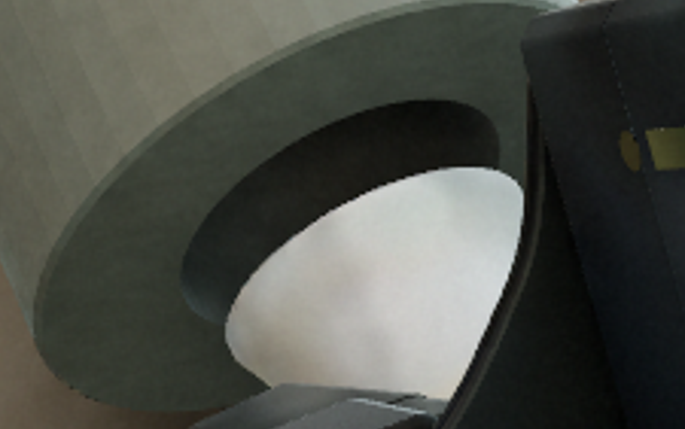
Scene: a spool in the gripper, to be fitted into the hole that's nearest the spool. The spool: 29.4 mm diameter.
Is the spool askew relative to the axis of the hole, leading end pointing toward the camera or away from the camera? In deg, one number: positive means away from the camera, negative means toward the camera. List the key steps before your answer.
Leading end at [377, 265]
10 mm back along its center line: [423, 356]
If it were straight, that would be at [423, 352]
The difference has a component of 2.8 px away from the camera
At about 4.88 px/mm, that's 2.8 / 4.88 = 0.6 mm
Its back end leans asin(0.6 / 10) = 3° that way, so its leading end points toward the camera
Answer: -3

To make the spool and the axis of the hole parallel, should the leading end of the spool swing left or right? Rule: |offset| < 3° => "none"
none

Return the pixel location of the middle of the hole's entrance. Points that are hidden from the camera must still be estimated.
[346, 216]

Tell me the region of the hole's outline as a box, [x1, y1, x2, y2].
[180, 99, 499, 328]

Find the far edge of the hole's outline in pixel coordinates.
[384, 286]

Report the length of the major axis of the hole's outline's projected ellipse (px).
354 px

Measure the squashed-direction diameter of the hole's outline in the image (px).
169 px

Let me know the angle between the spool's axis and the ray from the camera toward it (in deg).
65°

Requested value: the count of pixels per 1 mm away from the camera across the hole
5.2

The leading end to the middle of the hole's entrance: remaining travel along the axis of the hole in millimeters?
7.2 mm
